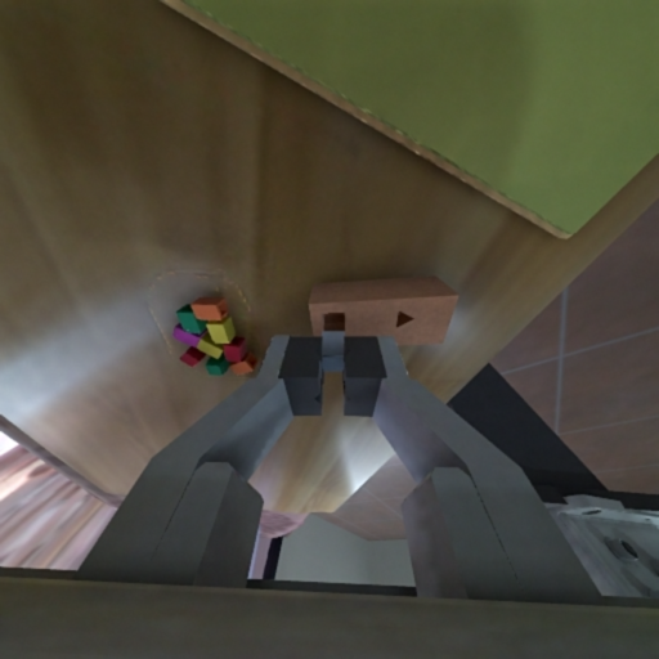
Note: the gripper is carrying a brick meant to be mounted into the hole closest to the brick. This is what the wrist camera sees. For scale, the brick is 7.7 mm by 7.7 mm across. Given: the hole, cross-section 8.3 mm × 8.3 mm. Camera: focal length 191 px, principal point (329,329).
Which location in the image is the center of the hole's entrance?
(333,322)
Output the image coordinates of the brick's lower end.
(333,339)
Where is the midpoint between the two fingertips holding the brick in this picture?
(333,348)
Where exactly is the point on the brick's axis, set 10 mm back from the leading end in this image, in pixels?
(333,361)
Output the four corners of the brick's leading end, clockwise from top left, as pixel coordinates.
(322,331), (344,330), (344,347), (323,347)
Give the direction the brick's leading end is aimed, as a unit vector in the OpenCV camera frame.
[0.03, -0.63, 0.77]
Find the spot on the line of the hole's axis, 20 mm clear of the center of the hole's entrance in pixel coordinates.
(333,360)
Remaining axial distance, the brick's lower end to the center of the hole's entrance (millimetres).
6.9 mm
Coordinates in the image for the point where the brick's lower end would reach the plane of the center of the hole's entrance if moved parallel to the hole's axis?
(333,328)
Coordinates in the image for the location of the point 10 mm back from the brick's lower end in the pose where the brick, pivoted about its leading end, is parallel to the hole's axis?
(333,359)
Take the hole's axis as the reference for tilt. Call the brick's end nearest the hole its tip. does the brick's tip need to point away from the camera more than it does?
yes
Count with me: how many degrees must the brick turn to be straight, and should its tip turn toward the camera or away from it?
5 degrees, away from the camera.
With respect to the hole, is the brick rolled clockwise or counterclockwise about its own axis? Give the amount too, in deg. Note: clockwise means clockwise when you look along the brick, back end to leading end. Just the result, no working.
clockwise, 3°
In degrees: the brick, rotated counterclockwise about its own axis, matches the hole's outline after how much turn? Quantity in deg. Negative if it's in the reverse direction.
+3
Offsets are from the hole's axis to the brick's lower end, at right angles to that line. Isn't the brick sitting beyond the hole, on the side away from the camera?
Yes
